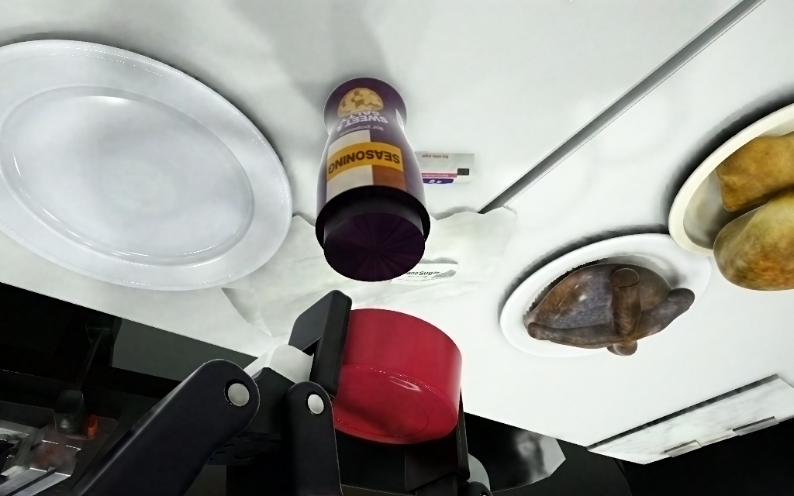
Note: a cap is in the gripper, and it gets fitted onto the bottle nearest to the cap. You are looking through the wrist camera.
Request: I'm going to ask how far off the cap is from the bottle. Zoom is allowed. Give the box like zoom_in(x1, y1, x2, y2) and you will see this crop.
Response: zoom_in(200, 176, 520, 496)
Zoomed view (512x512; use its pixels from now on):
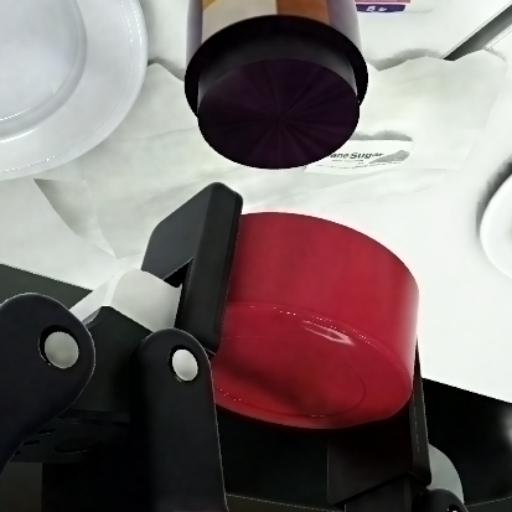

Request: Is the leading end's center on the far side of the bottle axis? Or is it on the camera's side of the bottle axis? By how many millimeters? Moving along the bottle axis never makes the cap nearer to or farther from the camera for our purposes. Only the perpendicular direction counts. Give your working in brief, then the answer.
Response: Leading end at (300, 284), bottle at (279, 118)
Gap along the axis ≈ 49.8 mm
Pushed straight on, it lands at (286, 111)
Its miss has a component of 6.2 px towards the camera
Scale that way ≈ 2.64 px/mm
Offset = 6.2 / 2.64 = 2.3 mm
Answer: 2.3 mm to the camera's side

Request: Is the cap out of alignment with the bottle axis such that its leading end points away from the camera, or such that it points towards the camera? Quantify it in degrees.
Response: 2° away

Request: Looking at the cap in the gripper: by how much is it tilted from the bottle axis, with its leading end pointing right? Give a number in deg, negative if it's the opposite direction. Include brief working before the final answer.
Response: Leading end at (300, 284)
20 mm back along its center line: (281, 375)
If it were straight, that would be at (307, 378)
The difference has a component of 26.3 px left
At about 5.28 px/mm, that's 26.3 / 5.28 = 5.0 mm
Its tail end leans asin(5.0 / 20) = 14° that way, so its leading end points right
Answer: 14

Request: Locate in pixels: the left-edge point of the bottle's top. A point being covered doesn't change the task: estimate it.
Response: (197, 124)

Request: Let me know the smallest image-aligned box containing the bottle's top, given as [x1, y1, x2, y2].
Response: [199, 58, 359, 168]

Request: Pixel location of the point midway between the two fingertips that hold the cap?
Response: (291, 266)

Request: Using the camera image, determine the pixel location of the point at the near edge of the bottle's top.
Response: (274, 58)

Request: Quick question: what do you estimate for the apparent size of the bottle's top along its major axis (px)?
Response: 162

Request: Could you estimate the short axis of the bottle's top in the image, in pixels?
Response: 110

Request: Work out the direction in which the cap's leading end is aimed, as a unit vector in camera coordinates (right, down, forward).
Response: [0.17, -0.70, 0.70]

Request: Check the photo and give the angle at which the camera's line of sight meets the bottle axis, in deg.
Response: 47
